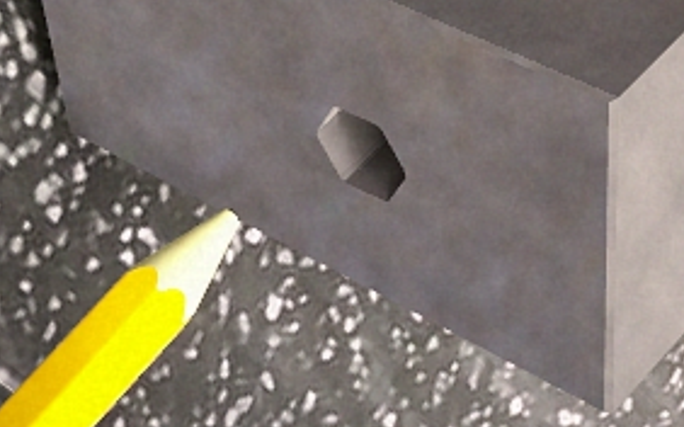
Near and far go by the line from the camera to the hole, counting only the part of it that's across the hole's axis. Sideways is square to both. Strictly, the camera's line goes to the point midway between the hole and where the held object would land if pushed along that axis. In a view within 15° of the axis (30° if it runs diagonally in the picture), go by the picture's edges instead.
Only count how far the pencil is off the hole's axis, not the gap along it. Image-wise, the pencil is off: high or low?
High
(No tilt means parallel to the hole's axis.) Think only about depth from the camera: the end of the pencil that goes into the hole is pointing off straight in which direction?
Toward the camera
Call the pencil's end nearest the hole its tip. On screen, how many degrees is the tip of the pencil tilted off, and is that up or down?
5°, up
